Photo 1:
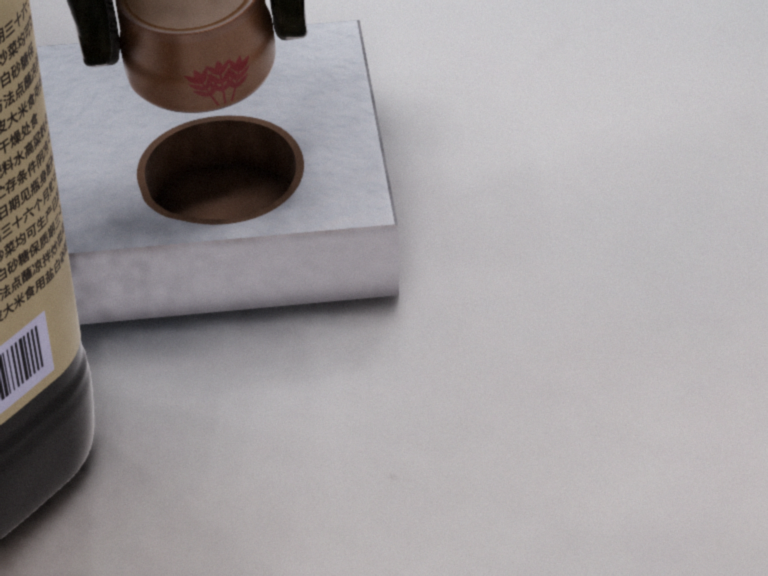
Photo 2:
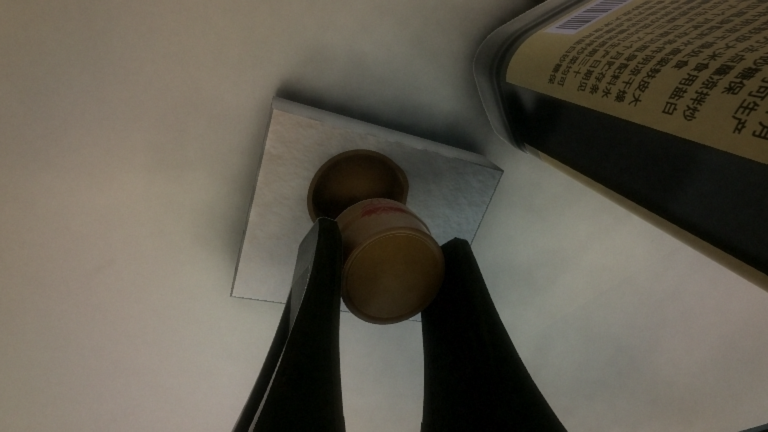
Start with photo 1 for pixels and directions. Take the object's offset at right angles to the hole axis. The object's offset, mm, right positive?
-2.1 mm
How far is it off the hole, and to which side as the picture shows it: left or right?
2.1 mm to the left
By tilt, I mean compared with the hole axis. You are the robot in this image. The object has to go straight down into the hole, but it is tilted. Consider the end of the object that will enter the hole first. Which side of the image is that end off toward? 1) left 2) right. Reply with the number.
2
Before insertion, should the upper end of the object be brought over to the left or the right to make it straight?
right
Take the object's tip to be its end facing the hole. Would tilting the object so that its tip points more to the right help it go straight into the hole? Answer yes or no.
no
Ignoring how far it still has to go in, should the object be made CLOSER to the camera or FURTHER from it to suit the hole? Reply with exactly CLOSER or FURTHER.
CLOSER
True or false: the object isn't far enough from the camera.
False
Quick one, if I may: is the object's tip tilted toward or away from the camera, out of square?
Away
